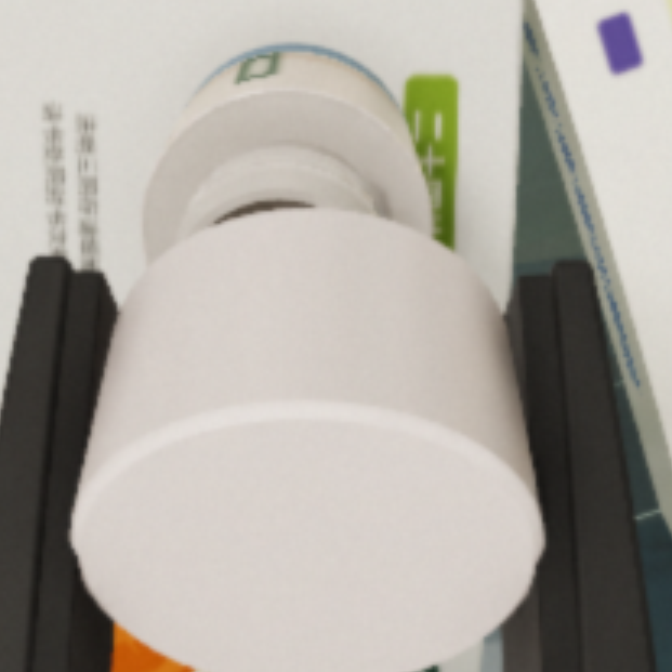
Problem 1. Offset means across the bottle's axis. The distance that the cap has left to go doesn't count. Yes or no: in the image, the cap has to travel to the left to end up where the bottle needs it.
Yes
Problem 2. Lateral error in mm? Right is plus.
4 mm
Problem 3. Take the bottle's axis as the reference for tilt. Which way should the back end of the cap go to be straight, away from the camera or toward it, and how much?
Toward the camera, 18 degrees.
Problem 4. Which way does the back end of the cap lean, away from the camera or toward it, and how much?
Away from the camera, 18 degrees.
